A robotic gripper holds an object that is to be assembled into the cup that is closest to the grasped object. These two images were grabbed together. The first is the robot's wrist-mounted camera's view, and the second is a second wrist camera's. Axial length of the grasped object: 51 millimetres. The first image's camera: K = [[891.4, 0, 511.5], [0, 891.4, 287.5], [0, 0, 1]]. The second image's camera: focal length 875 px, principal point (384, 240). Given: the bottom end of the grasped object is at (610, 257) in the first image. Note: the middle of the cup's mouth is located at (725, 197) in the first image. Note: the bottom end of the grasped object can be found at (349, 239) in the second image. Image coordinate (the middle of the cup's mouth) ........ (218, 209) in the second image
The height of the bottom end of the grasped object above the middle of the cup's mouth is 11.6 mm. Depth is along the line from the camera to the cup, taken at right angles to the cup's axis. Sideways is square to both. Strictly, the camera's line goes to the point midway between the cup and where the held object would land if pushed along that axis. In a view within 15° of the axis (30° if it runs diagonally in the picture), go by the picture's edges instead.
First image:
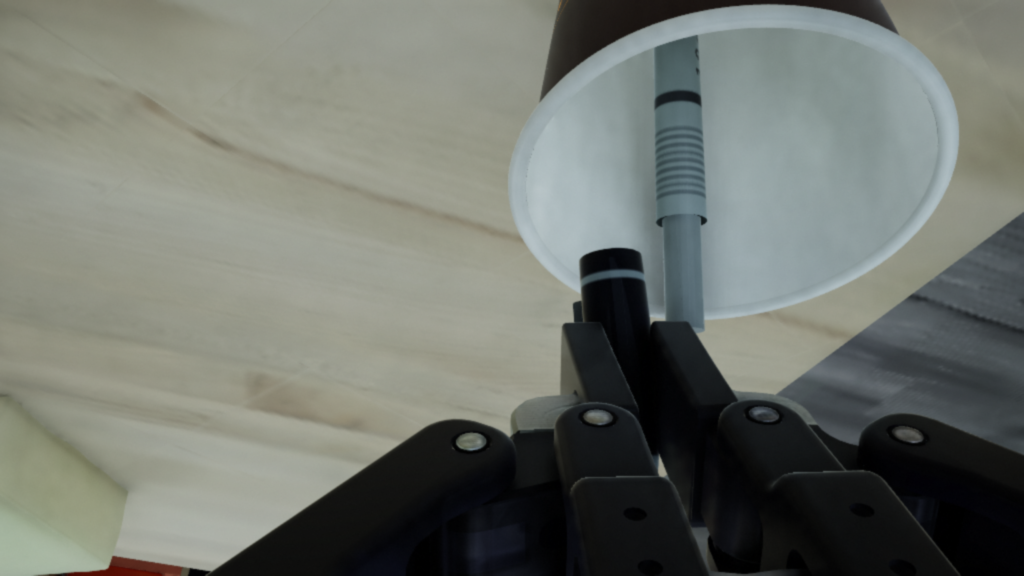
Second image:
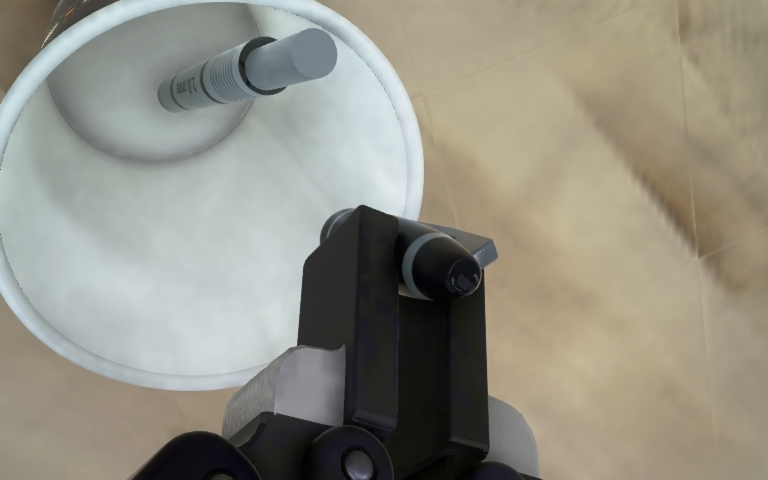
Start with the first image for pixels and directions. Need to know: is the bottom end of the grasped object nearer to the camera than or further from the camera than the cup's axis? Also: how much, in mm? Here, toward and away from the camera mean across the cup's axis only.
0.9 mm further
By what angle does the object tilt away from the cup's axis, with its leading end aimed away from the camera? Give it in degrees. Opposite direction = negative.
-21
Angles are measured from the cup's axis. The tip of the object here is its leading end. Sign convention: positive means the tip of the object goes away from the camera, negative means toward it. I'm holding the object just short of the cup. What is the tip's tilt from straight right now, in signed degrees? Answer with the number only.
-21
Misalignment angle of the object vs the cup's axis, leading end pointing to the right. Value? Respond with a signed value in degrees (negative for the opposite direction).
-1
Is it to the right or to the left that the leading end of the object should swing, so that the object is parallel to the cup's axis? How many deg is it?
1° right
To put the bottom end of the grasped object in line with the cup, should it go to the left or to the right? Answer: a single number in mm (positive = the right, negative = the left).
24.0
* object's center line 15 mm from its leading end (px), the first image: (617, 329)
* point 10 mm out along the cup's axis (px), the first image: (731, 235)
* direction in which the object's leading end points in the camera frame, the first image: [-0.06, -0.96, 0.28]
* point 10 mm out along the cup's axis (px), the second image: (227, 232)
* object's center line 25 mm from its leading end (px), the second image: (397, 255)
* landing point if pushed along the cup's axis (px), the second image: (333, 214)
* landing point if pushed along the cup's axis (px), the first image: (608, 214)
